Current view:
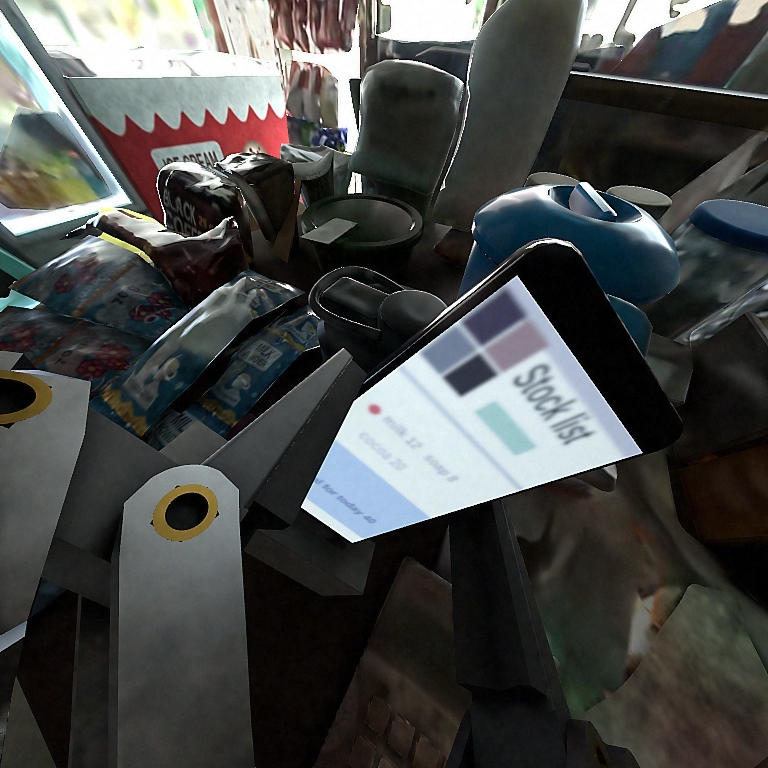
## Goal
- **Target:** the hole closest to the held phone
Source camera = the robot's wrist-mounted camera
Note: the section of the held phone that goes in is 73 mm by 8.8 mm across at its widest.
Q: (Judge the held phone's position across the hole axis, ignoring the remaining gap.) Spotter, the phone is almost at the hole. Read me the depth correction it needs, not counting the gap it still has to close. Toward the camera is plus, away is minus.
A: +2 mm
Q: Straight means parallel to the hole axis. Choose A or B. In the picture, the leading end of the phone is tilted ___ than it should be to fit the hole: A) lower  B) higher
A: A
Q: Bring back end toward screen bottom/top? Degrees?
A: Toward screen bottom, 2°
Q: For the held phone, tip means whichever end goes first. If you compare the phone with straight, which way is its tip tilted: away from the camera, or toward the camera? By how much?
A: Toward the camera, 3 degrees
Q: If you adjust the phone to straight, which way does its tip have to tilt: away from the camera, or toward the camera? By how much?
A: Away from the camera, 3 degrees
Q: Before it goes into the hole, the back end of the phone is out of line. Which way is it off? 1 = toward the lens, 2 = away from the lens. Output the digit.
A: 2
